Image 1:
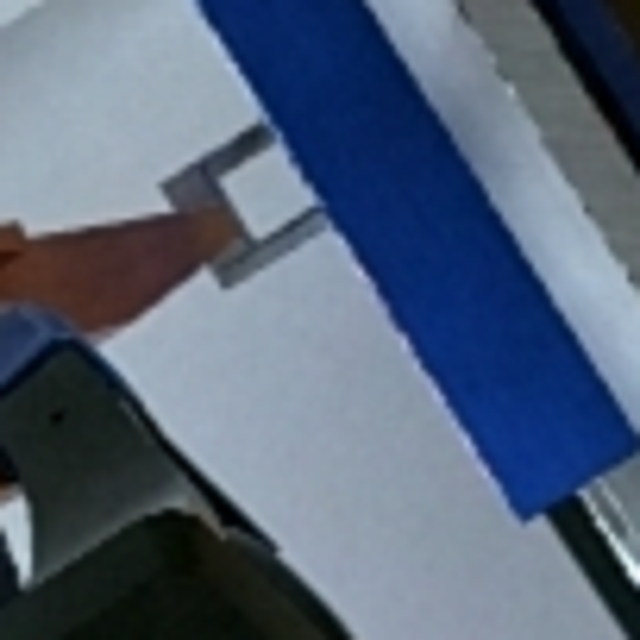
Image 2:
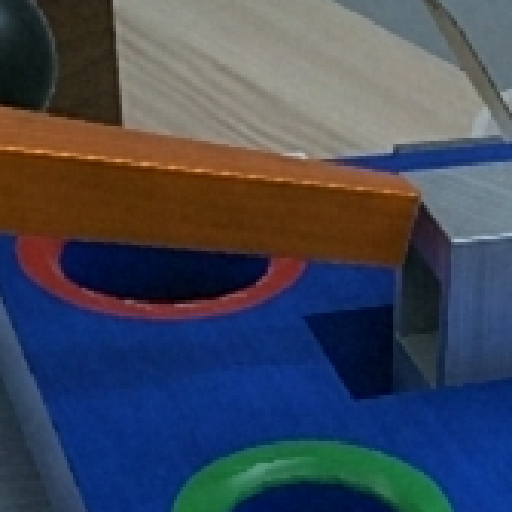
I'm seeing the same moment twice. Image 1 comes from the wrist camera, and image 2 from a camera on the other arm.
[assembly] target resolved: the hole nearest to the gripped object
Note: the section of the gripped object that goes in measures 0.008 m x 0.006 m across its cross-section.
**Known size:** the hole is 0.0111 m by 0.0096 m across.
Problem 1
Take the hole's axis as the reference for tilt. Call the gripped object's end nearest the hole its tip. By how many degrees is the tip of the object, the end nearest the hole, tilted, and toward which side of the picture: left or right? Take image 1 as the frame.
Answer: 15° to the right
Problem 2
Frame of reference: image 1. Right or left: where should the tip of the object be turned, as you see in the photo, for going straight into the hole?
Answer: left
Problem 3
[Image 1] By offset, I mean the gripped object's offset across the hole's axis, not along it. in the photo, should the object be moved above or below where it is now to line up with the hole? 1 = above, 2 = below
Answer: 1
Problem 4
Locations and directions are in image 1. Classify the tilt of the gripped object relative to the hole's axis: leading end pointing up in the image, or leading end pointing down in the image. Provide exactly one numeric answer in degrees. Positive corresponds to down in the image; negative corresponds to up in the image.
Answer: -3
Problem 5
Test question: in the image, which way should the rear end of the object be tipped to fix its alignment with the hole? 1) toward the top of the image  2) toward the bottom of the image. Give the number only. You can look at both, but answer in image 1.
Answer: 1
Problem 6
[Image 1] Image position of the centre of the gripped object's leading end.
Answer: (209, 237)
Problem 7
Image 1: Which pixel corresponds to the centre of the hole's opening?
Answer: (271, 187)
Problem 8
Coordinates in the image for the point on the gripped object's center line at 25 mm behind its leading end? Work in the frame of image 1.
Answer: (146, 250)
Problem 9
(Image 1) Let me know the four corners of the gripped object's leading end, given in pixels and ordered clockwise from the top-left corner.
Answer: (172, 236), (223, 202), (245, 237), (194, 271)
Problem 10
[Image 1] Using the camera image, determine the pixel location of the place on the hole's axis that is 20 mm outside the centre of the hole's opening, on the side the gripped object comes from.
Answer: (270, 187)
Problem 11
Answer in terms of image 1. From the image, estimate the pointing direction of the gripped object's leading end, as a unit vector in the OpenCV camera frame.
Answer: [0.24, -0.02, 0.97]
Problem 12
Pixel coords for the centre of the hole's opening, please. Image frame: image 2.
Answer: (421, 312)
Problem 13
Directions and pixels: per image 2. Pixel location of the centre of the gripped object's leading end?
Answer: (406, 222)
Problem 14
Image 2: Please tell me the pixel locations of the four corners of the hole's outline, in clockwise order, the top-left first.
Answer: (407, 241), (440, 285), (435, 382), (404, 336)
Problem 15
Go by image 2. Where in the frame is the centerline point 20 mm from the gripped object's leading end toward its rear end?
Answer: (228, 203)
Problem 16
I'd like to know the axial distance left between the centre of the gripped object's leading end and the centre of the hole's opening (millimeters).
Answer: 2
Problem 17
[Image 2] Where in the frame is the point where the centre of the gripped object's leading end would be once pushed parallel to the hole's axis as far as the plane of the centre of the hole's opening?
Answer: (421, 220)
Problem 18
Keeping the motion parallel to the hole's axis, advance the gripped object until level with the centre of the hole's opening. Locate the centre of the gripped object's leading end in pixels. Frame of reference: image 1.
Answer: (209, 236)
